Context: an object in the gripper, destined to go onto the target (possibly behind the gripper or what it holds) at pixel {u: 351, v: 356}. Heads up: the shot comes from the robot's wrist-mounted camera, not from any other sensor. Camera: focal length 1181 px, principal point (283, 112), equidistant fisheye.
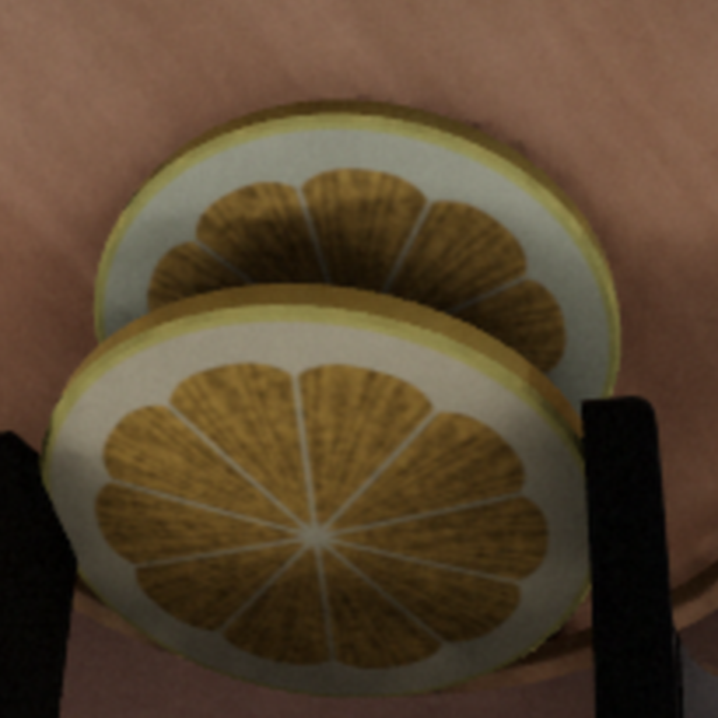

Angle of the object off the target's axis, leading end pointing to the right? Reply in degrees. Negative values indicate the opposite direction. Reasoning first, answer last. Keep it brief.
Leading end at (321, 507)
10 mm back along its center line: (307, 580)
If it were straight, that would be at (307, 579)
The difference has a component of 0.4 px to the right
At about 10.35 px/mm, that's 0.4 / 10.35 = 0.0 mm
Its back end leans asin(0.0 / 10) = 0° that way
Final answer: 0
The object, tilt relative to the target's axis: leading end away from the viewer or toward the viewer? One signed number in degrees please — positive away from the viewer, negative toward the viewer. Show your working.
If it were straight, the object would be seen about 47° from end-on
It's seen about 47° from end-on
Its back end leans 47 - 47 = 0°
Final answer: 0
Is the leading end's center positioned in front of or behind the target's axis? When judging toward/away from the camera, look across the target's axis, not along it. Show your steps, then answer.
Leading end at (321, 507), target at (351, 356)
Gap along the axis ≈ 14.6 mm
Pushed straight on, it lands at (339, 415)
Its miss has a component of 60.7 px away from the viewer
Scale that way ≈ 6.85 px/mm
Offset = 60.7 / 6.85 = 8.9 mm
Final answer: behind
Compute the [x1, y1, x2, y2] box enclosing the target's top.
[95, 120, 621, 538]
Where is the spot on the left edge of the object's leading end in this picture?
(50, 450)
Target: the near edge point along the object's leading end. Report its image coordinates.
(364, 286)
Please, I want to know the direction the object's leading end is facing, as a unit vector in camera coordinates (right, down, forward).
[0.16, -0.46, 0.88]
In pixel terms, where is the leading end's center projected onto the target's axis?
(334, 447)
